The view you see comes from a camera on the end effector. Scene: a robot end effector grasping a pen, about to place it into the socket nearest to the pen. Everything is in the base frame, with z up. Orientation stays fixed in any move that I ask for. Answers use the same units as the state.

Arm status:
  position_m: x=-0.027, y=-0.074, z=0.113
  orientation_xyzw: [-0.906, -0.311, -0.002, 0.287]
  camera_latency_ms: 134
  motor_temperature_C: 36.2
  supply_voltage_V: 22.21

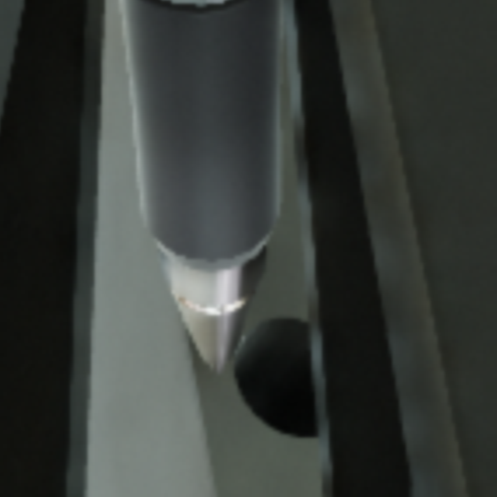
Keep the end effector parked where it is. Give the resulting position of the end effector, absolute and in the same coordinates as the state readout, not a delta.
x=-0.027, y=-0.074, z=0.113
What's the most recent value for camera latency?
134 ms
